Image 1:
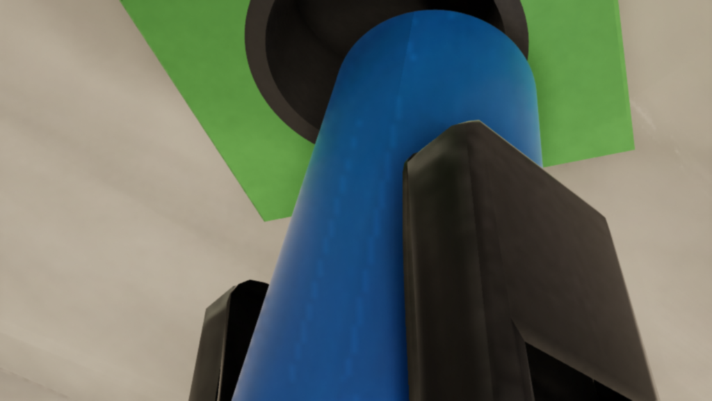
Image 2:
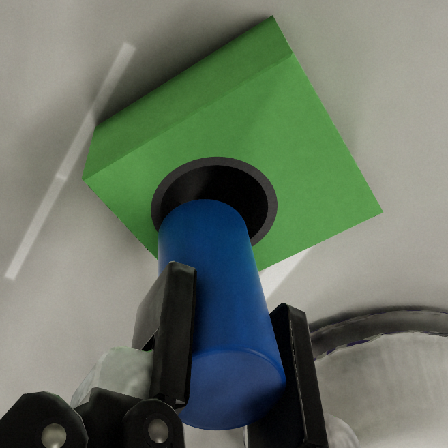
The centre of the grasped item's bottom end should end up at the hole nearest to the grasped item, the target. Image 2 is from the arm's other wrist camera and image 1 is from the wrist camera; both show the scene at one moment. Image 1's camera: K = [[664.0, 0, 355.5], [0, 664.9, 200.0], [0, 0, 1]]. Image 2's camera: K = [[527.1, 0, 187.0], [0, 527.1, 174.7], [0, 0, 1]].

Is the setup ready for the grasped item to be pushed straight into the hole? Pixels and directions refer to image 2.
No. Tilt the grasped item's tail end 2° to the left and 3° further from the camera, pivoting on its leading end. Move the grasped item 5 mm to the right and 8 mm nearer to the camera. Then push it straight in.
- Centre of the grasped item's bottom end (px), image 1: (434, 99)
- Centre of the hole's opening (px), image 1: (383, 57)
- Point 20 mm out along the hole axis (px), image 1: (372, 146)
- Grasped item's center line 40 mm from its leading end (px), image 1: (408, 310)
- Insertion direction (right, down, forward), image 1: [0.10, -0.70, 0.70]
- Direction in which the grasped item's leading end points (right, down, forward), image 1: [0.15, -0.67, 0.73]
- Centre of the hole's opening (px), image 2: (214, 210)
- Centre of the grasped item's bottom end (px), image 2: (202, 235)
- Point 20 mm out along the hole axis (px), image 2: (218, 252)
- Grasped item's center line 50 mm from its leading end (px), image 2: (218, 354)
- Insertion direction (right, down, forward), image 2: [-0.02, -0.55, 0.84]
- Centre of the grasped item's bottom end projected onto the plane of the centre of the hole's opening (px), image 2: (202, 232)
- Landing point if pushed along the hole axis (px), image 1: (434, 92)
